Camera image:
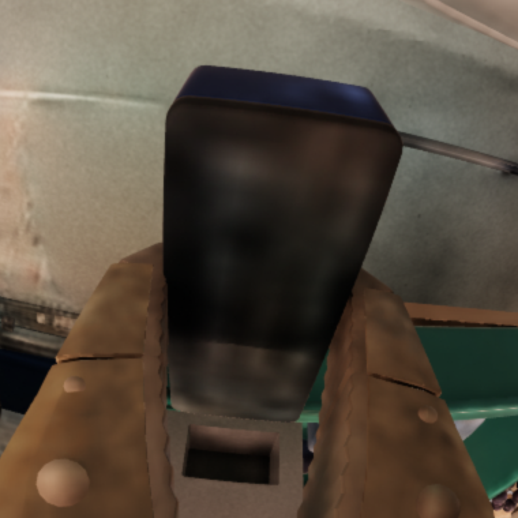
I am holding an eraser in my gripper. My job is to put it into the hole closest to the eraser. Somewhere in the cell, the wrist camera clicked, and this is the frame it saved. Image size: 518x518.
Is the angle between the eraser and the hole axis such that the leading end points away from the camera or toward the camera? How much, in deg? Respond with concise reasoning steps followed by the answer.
If it were straight, the eraser would be seen about 33° from end-on
It's seen about 32° from end-on
Its tail end leans 33 - 32 = 1° toward the camera, so its leading end points away from the camera
Answer: Away, 1 degree

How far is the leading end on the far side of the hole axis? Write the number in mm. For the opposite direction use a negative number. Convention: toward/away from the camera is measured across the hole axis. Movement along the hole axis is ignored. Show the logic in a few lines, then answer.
Leading end at [237, 386], hole at [232, 454]
Gap along the axis ≈ 68.2 mm
Pushed straight in, it lands at [225, 450]
Its miss has a component of 2.5 px away from the camera
Scale that way ≈ 1.63 px/mm
Offset = 2.5 / 1.63 = 1.5 mm
Answer: 1.5

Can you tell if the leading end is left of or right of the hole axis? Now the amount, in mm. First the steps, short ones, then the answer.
Leading end at [237, 386], hole at [232, 454]
Gap along the axis ≈ 68.2 mm
Pushed straight in, it lands at [225, 450]
Its miss has a component of 8.1 px left
Scale that way ≈ 1.86 px/mm
Offset = 8.1 / 1.86 = 4.4 mm
Answer: Left, 4.4 mm

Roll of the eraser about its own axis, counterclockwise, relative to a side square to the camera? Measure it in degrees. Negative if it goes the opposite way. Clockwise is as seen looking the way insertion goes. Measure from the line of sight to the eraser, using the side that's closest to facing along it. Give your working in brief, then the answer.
Across its leading end, its midline runs from [179, 379] to [294, 391]
Square to the camera, that would run from [180, 375] to [294, 395]
So it's rolled about 5° counterclockwise
Answer: 5

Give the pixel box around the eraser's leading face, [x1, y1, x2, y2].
[173, 349, 294, 424]

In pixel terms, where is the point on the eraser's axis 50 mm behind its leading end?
[251, 305]

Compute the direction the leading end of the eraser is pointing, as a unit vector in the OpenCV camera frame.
[-0.10, 0.78, 0.61]

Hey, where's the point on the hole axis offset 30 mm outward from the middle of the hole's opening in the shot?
[237, 431]

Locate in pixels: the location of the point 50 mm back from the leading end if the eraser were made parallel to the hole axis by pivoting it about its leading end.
[251, 305]

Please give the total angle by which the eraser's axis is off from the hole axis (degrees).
0 degrees
